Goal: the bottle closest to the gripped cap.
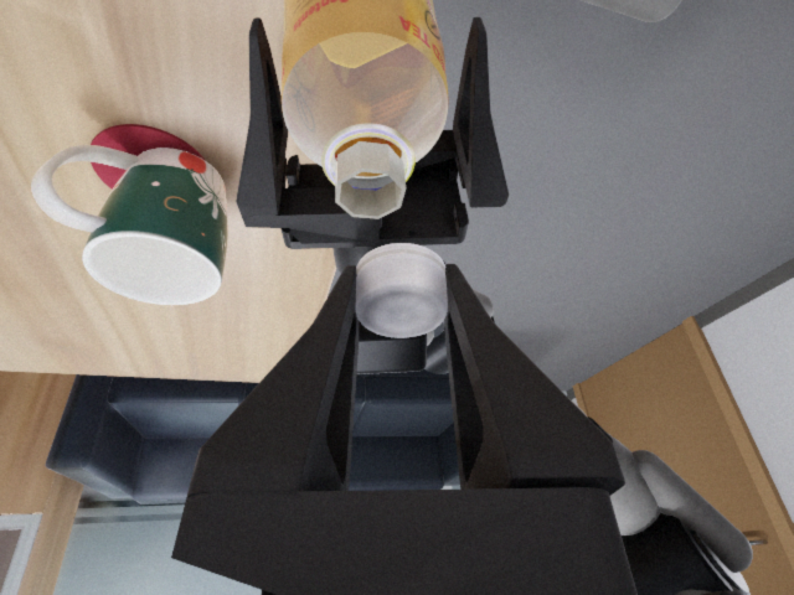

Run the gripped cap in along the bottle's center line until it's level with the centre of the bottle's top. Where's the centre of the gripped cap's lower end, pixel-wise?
(396, 220)
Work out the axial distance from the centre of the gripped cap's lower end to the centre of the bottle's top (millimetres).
23 mm
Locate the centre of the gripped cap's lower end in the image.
(400, 275)
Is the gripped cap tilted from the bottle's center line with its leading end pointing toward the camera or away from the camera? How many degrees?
Away, 6.5 deg
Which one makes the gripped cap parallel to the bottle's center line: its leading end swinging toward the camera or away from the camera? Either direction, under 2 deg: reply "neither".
Toward
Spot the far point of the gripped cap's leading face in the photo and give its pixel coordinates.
(401, 302)
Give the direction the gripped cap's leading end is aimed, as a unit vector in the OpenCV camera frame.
[-0.01, -0.79, 0.61]
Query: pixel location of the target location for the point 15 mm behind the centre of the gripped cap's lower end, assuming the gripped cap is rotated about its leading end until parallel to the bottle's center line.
(404, 314)
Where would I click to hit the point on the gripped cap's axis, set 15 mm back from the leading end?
(401, 312)
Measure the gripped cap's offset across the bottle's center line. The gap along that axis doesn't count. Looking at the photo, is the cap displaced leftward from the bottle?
No
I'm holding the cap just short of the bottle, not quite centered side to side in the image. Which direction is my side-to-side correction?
Leftward.
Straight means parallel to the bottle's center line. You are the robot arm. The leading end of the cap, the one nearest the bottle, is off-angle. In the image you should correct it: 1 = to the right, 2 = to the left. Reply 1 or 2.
2
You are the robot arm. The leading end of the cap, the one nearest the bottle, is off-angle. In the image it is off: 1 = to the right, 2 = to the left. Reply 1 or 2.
1
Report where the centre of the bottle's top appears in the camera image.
(370, 195)
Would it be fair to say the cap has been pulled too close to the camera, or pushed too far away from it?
pushed
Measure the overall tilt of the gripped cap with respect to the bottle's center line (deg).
7.2 deg
